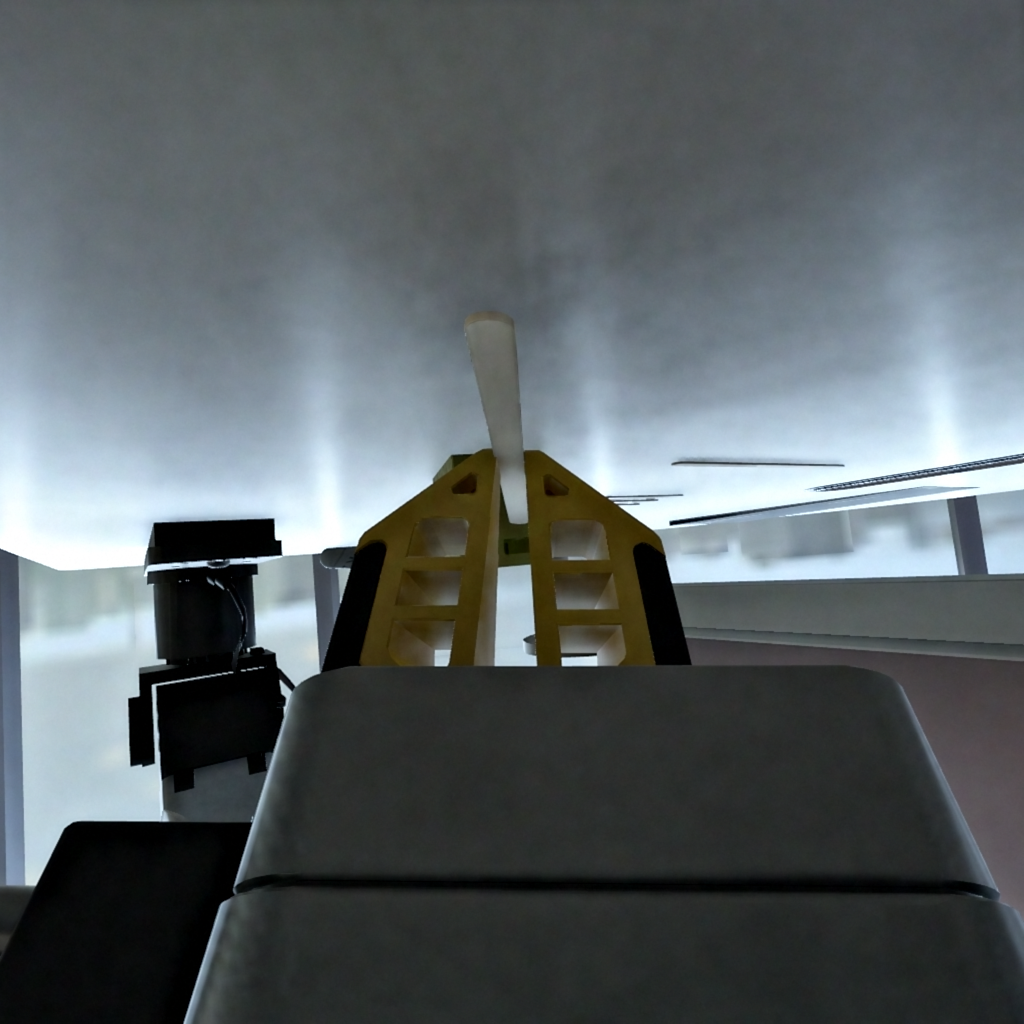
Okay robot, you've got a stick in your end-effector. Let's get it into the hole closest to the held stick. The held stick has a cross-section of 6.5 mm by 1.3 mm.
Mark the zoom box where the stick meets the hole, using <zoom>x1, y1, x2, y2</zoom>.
<zoom>480, 470, 590, 580</zoom>
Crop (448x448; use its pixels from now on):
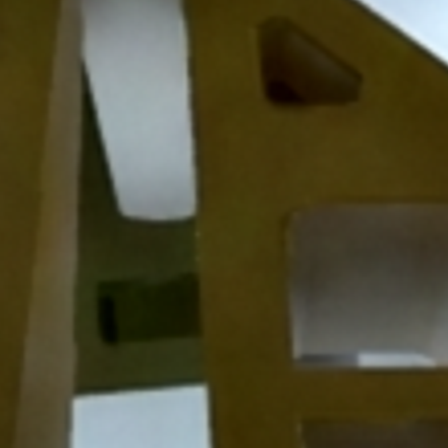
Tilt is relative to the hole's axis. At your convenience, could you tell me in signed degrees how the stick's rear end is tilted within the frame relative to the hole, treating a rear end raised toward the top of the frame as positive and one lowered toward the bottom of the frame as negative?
+9°
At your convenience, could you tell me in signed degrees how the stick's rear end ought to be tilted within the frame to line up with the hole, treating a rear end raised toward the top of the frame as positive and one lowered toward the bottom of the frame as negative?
-9°
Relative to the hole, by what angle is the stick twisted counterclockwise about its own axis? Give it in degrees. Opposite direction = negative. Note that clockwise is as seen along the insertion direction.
-6
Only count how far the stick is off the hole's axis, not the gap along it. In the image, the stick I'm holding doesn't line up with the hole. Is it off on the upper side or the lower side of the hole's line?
upper
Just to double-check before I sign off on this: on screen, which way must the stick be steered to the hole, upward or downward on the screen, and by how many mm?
Downward, 8.1 mm
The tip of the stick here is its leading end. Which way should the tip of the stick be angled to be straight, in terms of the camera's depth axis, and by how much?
Toward the camera, 15°
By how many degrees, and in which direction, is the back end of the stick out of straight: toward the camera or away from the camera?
15°, toward the camera
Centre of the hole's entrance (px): (156, 308)
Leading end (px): (159, 211)
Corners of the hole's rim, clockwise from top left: (94, 281), (212, 272), (218, 334), (100, 345)
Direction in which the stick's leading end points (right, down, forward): [0.04, 0.20, 0.98]
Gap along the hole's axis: 2.9 mm
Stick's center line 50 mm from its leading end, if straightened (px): (355, 146)
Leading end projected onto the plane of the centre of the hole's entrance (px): (150, 214)
